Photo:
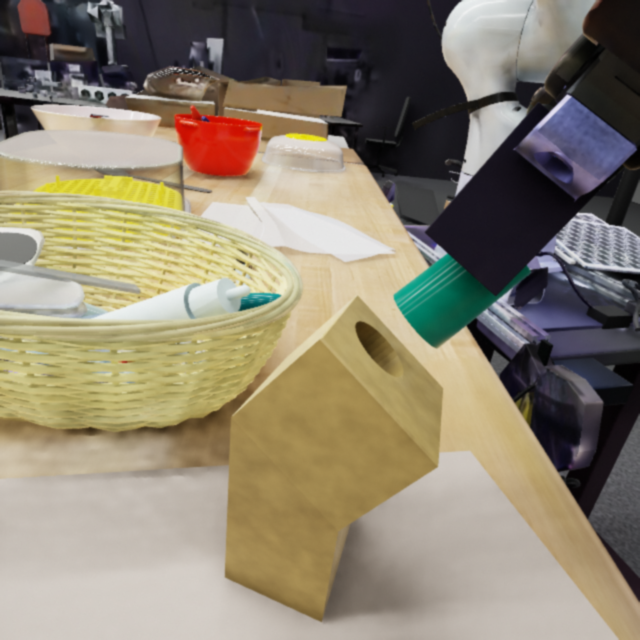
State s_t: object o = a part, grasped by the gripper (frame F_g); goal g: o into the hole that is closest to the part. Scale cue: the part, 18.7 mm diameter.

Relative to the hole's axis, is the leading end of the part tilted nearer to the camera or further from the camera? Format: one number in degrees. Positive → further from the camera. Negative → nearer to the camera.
-4

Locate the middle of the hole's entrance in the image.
[379, 348]

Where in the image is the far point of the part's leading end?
[420, 317]

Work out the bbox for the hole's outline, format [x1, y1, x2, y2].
[355, 321, 403, 377]

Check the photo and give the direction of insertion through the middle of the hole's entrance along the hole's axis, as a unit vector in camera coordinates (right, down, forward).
[-0.69, 0.62, 0.38]

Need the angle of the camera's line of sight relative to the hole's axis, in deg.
71

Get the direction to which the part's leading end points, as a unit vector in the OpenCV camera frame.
[-0.72, 0.62, 0.32]

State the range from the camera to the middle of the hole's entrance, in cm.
13.7 cm

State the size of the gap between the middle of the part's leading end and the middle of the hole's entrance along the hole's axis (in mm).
13.0

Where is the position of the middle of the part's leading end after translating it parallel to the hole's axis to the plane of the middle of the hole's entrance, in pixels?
[380, 349]
